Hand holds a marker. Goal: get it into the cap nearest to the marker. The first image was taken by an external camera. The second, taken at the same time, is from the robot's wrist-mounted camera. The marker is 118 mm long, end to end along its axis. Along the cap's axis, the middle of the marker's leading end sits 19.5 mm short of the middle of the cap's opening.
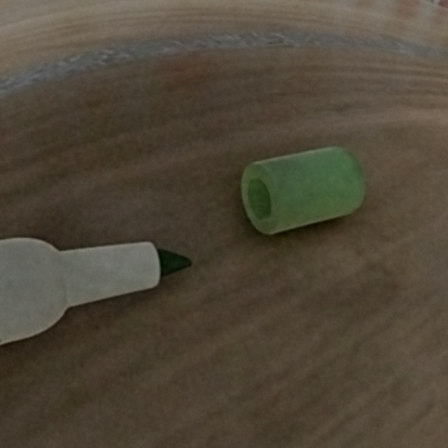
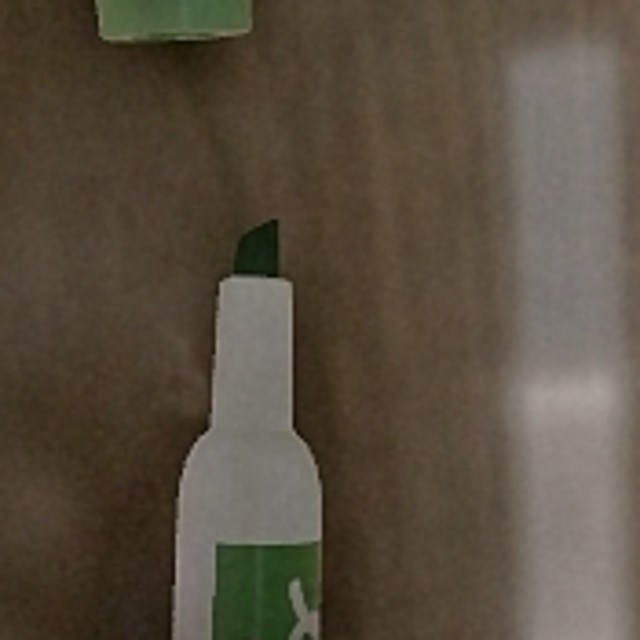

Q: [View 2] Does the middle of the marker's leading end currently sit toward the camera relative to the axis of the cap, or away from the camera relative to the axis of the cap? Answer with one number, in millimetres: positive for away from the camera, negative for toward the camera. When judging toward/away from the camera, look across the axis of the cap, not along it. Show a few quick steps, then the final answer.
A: View 2: leading end at (265, 219), cap at (176, 35)
View 1: leading end at (189, 260), cap at (259, 199)
Let g be the gap along the axis, d the offset away from view 2's camera, and s the offset to the right in view 2
s ≈ 8.4 mm
In view 2 it looks 19.5 mm out along the axis: 1.0 g + 0.06 d = 19.5
In view 1 it looks 7.5 mm across the axis (down is positive): 0.68 d + 0.74 s = 7.5
Solving: g = 19.4 mm, d = 1.9 mm
Answer: +1.9
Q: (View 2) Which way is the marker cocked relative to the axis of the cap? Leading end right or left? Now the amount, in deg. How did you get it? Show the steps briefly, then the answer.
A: Leading end at (265, 219)
30 mm back along its center line: (257, 491)
If it were straight, that would be at (278, 483)
The difference has a component of 22.0 px left
At about 8.76 px/mm, that's 22.0 / 8.76 = 2.5 mm
Its back end leans asin(2.5 / 30) = 5° that way, so its leading end points right
Answer: right, 5°
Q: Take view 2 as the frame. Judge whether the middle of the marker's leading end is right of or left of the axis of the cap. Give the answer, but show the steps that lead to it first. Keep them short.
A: Leading end at (265, 219), cap at (176, 35)
Gap along the axis ≈ 19.5 mm
Pushed straight in, it lands at (255, 32)
Its miss has a component of 79.9 px right
Scale that way ≈ 9.49 px/mm
Offset = 79.9 / 9.49 = 8.4 mm
Answer: right
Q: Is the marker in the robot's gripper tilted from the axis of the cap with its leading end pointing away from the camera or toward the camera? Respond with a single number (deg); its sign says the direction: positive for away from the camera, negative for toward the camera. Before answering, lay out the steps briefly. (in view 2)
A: If it were straight, the marker would be seen about 94° from end-on
It's seen about 83° from end-on
Its back end leans 94 - 83 = 11° toward the camera, so its leading end points away from the camera
Answer: +11
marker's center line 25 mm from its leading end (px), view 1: (52, 283)
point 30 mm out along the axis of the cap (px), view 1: (119, 240)
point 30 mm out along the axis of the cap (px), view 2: (194, 321)
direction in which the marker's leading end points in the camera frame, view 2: [0.03, -1.00, -0.10]
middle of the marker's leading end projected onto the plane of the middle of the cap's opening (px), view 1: (277, 232)
